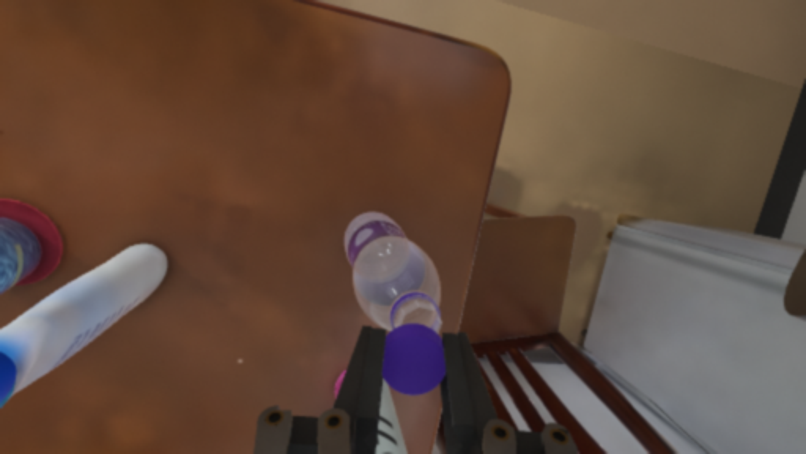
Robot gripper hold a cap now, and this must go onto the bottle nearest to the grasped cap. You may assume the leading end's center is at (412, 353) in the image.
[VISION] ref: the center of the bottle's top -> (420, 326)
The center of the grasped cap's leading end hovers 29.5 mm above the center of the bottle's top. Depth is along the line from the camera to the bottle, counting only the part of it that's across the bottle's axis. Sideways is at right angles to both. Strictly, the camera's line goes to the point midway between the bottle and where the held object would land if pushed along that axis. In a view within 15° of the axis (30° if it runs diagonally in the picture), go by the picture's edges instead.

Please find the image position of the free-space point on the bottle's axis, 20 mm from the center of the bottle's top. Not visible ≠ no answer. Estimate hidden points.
(429, 344)

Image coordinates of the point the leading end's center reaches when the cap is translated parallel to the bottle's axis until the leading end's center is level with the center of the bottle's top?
(400, 325)

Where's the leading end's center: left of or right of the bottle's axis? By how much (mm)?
Left, 9.8 mm

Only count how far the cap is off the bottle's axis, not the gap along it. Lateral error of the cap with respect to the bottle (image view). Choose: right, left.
Left

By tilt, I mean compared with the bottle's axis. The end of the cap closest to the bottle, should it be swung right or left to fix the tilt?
It should be swung left.

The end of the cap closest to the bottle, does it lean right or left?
It leans right.

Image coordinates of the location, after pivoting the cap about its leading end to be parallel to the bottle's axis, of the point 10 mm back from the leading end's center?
(417, 364)

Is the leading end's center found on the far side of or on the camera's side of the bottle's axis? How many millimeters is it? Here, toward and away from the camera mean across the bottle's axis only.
Camera's side, 6.5 mm

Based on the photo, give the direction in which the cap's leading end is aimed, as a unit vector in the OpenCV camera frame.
[0.02, -0.21, 0.98]
